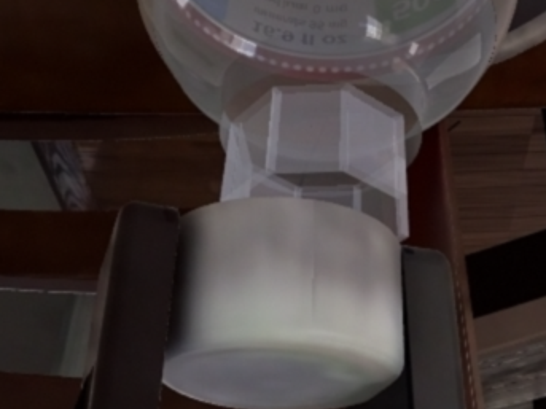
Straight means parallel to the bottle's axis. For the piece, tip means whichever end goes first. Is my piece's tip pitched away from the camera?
No.
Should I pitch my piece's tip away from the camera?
Yes.
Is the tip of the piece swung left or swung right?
It's swung left.
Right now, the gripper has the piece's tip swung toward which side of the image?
Left
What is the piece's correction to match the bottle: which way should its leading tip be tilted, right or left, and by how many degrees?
Right, 2 degrees
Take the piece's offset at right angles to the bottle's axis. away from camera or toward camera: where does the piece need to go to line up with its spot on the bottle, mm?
toward camera, 1.5 mm
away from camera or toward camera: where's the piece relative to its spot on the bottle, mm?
away from camera, 1.5 mm
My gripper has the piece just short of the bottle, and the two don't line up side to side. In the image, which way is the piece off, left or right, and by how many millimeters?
Left, 4.2 mm
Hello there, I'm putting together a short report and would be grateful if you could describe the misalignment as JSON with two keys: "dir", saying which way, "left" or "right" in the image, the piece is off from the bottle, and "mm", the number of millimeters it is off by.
{"dir": "left", "mm": 4.2}
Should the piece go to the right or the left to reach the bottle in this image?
The right
